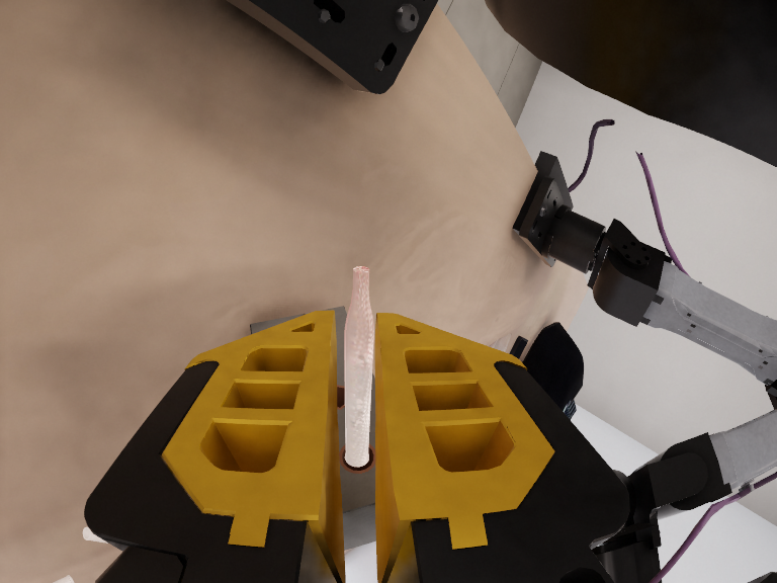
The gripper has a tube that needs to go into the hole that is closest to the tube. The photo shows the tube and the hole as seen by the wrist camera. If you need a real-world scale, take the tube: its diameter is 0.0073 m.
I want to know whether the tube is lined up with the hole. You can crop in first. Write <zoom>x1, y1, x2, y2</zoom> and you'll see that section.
<zoom>290, 380, 440, 530</zoom>
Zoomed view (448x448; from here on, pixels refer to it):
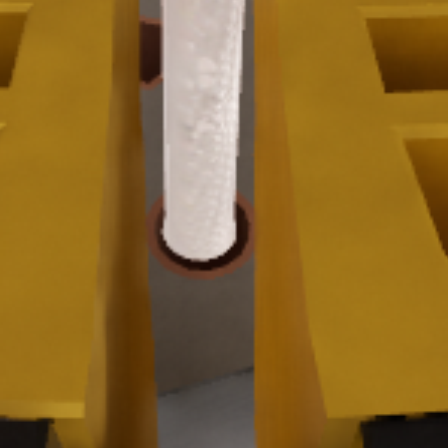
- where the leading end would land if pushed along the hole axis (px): [201, 288]
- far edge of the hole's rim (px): [201, 188]
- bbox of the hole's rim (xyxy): [154, 188, 249, 270]
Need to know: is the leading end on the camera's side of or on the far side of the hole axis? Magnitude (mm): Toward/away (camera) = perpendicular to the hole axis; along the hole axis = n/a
7.7 mm to the camera's side
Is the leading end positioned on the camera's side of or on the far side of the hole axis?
camera's side
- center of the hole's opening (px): [202, 229]
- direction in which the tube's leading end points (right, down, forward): [-0.06, 0.88, 0.48]
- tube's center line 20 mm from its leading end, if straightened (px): [196, 129]
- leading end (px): [199, 231]
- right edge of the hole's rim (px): [250, 228]
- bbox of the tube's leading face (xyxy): [162, 203, 236, 260]
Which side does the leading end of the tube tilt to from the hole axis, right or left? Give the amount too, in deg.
1 degree left
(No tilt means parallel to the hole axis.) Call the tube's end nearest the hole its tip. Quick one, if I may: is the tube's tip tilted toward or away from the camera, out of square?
Toward
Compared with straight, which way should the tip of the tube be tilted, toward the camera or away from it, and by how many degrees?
Away from the camera, 10°
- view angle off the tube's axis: 37 degrees
